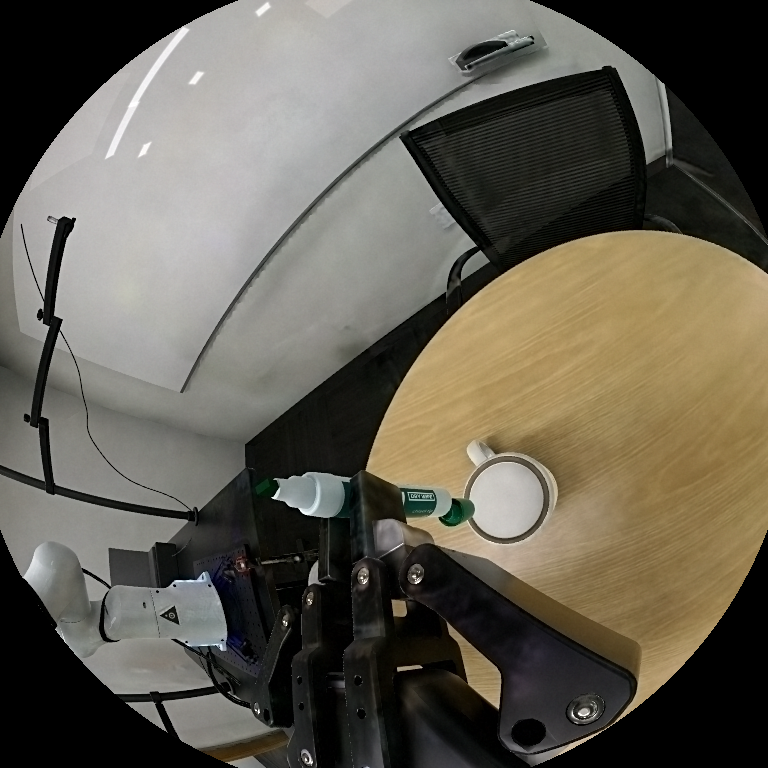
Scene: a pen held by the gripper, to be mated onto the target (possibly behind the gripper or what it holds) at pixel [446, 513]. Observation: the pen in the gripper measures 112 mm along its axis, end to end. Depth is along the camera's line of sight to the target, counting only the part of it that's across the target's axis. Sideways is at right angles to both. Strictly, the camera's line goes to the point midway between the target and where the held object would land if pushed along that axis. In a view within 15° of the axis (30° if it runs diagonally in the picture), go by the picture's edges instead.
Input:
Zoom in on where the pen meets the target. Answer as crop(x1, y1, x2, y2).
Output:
crop(400, 460, 500, 560)
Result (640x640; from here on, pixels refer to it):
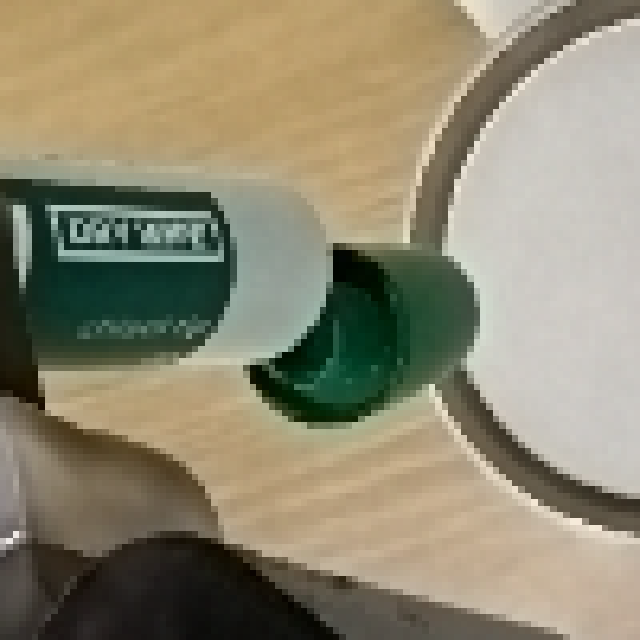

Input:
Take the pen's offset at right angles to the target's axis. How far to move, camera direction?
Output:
1.4 mm toward the camera.

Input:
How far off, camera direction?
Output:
1.4 mm too far from the camera.

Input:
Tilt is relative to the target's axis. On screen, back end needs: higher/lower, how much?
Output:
Lower, 3.8°

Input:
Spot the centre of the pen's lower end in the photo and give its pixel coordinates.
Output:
(248, 268)

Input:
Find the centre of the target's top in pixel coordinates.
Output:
(298, 341)

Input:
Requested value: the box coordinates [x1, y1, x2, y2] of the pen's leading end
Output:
[166, 173, 334, 362]

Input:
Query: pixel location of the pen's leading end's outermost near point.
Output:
(333, 251)

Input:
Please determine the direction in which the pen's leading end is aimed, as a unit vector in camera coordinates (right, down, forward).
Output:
[0.65, 0.34, 0.68]

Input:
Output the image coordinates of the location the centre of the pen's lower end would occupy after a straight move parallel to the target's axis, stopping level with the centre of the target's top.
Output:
(273, 264)
